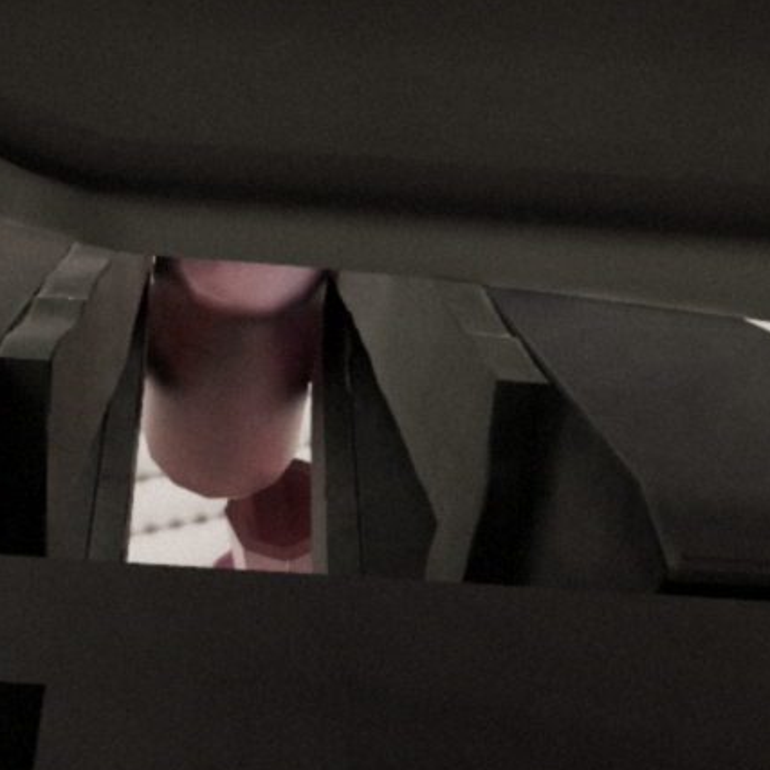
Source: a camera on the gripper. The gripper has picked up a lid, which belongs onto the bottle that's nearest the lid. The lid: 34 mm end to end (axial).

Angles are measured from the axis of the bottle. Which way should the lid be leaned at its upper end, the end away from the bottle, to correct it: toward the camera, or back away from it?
Back away from it

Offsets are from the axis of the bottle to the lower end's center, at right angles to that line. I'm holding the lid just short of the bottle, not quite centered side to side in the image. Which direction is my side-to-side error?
Leftward.

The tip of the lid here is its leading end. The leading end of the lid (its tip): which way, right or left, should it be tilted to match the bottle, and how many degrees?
Right, 8.2°

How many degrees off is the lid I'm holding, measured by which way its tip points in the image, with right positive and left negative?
-8.2°

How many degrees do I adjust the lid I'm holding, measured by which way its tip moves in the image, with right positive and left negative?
8.2°

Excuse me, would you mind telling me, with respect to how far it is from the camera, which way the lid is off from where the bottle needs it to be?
Too far from the camera

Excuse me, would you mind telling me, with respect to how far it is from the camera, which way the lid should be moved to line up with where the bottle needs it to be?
Nearer the camera

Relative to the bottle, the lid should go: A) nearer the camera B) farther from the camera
A
